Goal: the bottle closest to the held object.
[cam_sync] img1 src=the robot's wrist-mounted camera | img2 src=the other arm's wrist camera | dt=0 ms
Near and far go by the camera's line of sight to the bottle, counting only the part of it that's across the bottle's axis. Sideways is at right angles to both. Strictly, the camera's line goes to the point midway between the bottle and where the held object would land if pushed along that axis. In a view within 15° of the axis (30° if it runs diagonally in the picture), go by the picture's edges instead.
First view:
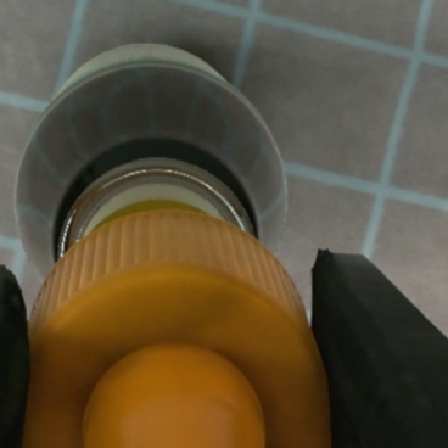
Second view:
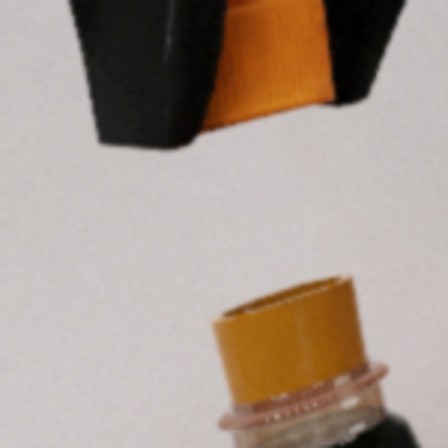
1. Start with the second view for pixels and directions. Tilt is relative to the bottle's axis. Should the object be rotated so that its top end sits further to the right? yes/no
no
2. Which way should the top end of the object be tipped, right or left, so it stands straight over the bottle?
It should be tipped left.
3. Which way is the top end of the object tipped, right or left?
It's tipped right.
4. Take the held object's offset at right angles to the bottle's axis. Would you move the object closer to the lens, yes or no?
Yes
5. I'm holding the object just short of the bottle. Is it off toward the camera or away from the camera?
It's off away from the camera.
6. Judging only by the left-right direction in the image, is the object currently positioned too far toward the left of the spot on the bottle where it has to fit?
Yes
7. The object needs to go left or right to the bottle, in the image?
Right
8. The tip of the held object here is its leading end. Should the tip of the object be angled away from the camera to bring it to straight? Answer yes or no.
no
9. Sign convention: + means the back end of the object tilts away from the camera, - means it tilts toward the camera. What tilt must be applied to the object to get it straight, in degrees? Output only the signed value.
+2
